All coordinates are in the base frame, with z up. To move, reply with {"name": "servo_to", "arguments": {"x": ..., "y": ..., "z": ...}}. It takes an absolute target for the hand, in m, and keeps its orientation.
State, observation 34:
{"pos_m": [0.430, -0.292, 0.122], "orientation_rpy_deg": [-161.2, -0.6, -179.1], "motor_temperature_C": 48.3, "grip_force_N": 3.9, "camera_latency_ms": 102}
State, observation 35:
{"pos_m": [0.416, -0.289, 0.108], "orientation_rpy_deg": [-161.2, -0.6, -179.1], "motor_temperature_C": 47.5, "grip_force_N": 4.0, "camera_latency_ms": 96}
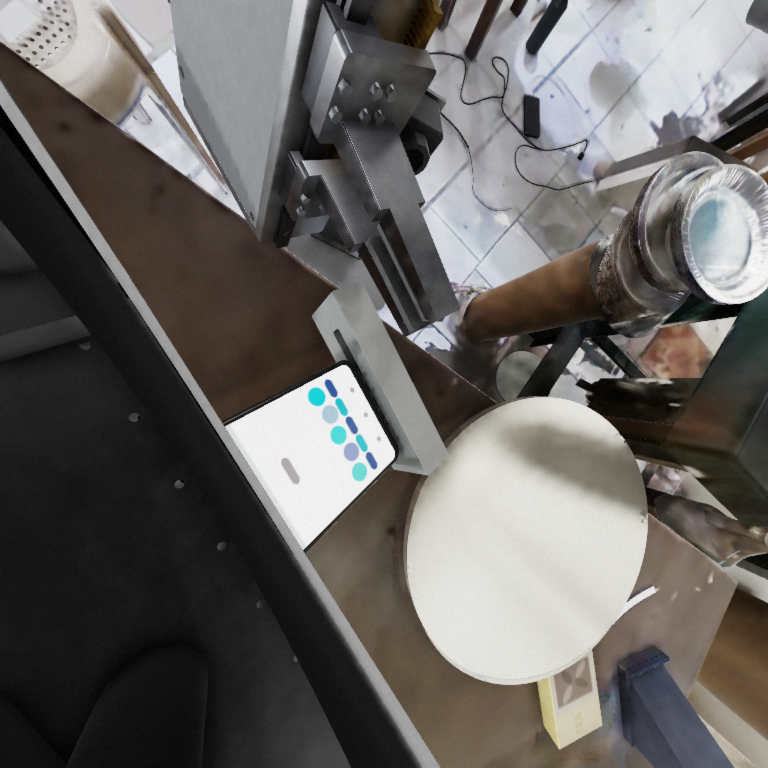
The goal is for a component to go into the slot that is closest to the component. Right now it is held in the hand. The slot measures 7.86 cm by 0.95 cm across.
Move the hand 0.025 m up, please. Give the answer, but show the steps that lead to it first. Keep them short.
Now at [0.416, -0.289, 0.108]
Move by [0.000, 0.000, 0.025]
x: 0.416 + 0.000 = 0.416
y: -0.289 + 0.000 = -0.289
z: 0.108 + 0.025 = 0.133
=> {"name": "servo_to", "arguments": {"x": 0.416, "y": -0.289, "z": 0.133}}

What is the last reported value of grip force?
4.0 N
